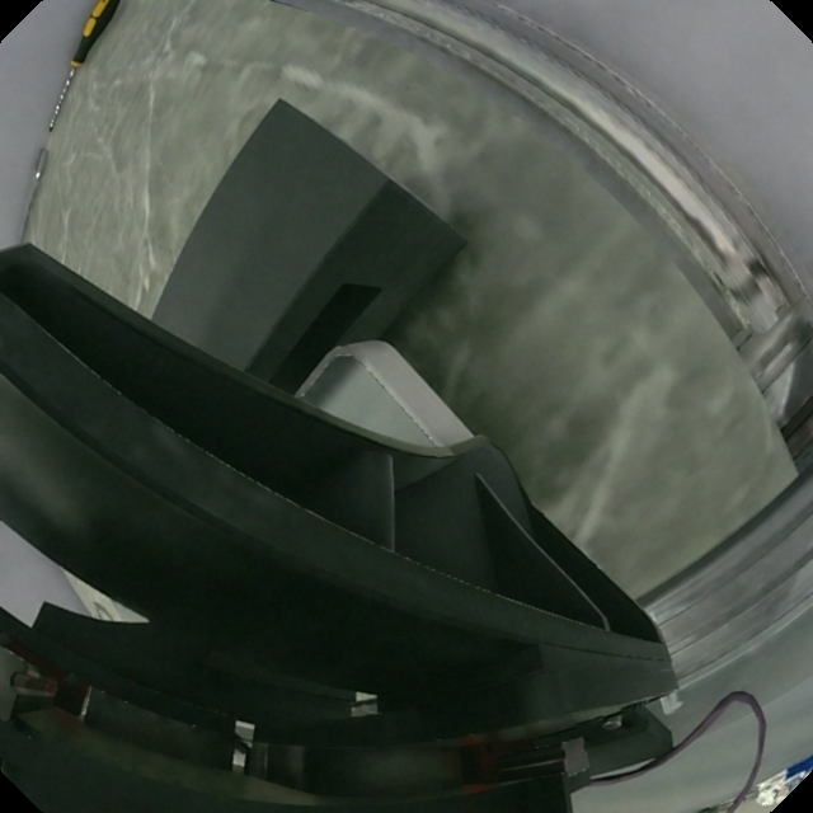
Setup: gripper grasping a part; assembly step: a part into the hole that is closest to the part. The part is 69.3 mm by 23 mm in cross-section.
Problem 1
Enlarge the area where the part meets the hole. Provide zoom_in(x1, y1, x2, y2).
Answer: zoom_in(170, 200, 470, 500)
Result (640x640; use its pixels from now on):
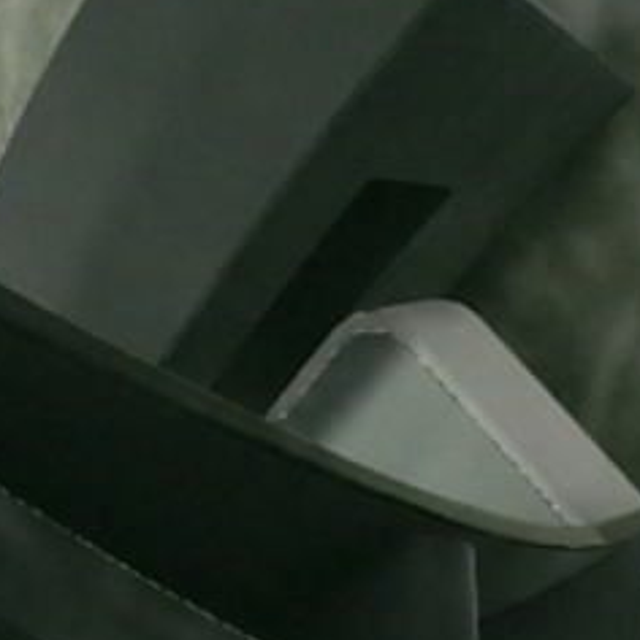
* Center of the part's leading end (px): (284, 426)
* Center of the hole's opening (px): (265, 370)
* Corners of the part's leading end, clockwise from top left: (351, 305), (425, 291), (241, 509), (163, 549)
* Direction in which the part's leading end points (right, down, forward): [-0.67, -0.74, 0.06]
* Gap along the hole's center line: 3.2 mm
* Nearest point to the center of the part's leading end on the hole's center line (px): (279, 387)
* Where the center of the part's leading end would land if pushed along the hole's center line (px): (272, 412)

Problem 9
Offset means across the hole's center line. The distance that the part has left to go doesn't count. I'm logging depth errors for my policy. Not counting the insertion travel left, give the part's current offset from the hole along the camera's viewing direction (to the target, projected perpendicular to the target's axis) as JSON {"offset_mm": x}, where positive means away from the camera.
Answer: {"offset_mm": 20.0}
